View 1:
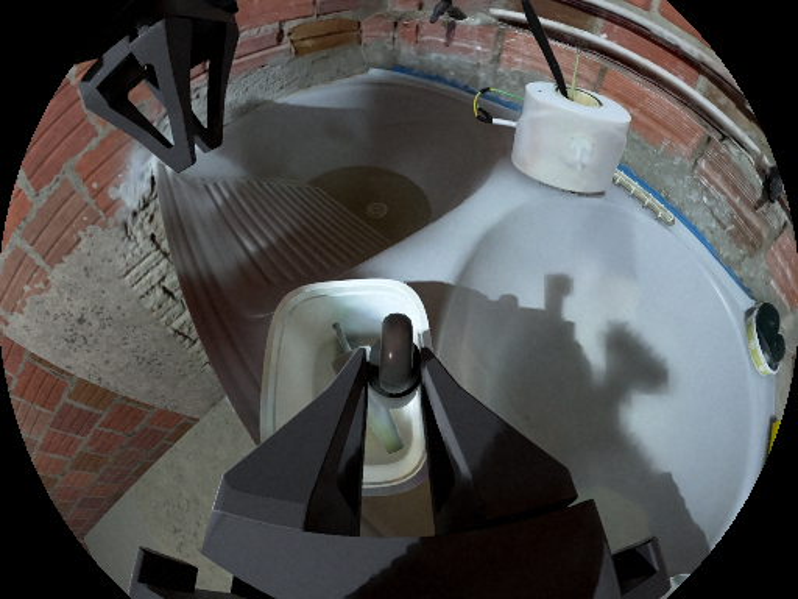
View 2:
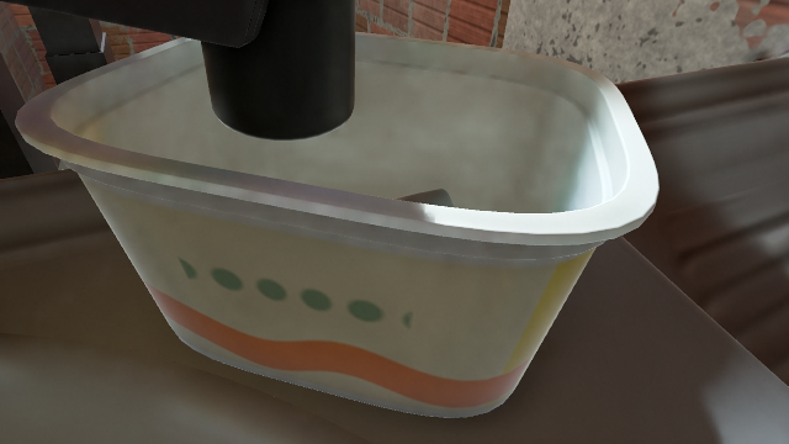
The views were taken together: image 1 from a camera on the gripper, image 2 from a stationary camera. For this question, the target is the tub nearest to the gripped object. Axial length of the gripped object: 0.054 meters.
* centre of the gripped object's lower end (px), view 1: (392, 384)
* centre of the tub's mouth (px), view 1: (343, 378)
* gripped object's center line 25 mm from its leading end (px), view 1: (394, 366)
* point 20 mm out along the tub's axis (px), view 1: (334, 368)
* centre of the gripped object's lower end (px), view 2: (285, 106)
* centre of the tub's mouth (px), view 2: (357, 85)
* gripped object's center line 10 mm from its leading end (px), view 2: (281, 48)
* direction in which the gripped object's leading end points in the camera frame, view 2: [-0.10, 0.74, 0.67]
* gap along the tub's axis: 3.7 mm
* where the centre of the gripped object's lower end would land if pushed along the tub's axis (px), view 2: (288, 126)
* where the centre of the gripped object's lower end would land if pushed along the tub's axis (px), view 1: (392, 386)
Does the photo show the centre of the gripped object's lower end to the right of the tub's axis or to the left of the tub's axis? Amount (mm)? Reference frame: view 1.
24.4 mm right
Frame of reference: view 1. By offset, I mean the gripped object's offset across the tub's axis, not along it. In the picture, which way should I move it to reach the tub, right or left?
left
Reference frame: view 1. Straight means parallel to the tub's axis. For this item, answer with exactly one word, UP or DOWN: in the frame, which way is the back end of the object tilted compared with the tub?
UP
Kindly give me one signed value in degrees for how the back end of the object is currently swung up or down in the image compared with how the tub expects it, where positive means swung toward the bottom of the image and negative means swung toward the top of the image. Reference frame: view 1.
-5°
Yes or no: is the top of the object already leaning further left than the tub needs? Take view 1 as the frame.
no
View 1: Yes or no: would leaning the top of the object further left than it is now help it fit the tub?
yes
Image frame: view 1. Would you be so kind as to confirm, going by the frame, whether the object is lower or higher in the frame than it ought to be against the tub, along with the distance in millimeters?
Lower, 3.4 mm
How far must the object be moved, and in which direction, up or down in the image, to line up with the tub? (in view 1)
3.4 mm up
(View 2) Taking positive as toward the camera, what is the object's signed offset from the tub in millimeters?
+20.3 mm
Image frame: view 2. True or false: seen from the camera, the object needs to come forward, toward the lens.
False
